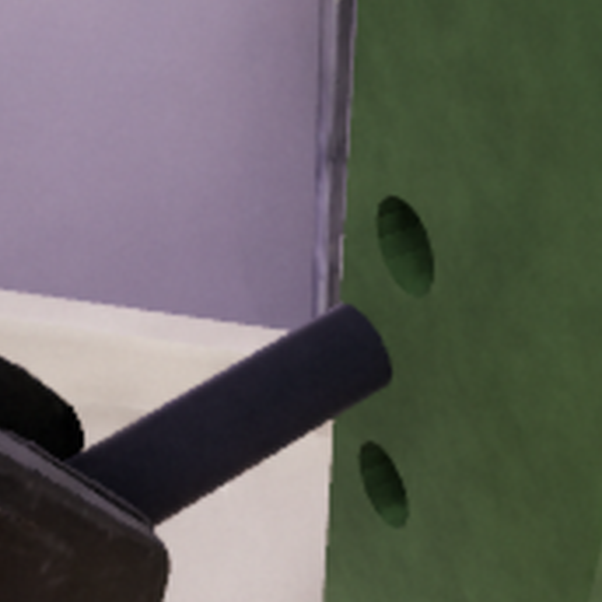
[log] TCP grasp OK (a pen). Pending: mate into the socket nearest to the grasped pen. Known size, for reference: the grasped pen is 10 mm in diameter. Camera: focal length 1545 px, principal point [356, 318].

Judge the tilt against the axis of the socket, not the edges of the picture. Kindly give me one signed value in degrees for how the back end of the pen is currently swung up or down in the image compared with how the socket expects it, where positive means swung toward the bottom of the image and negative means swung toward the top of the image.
+9°
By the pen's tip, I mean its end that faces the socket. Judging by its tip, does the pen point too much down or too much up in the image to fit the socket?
up
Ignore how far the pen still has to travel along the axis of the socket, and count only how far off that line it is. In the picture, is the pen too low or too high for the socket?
It's too low in the picture.
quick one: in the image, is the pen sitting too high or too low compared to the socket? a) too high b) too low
b
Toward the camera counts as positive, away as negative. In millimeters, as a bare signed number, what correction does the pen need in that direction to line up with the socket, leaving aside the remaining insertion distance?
-3.9
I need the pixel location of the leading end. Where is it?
[362, 345]
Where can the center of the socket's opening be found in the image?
[404, 246]
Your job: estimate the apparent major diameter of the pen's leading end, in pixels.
95
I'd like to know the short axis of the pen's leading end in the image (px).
39
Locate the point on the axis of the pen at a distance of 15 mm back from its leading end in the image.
[243, 415]
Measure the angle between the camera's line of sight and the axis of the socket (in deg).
62
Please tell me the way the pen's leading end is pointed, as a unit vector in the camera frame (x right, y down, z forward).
[0.79, -0.46, 0.41]
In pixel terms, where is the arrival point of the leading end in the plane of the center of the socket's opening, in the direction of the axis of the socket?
[446, 314]
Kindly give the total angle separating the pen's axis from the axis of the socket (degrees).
10
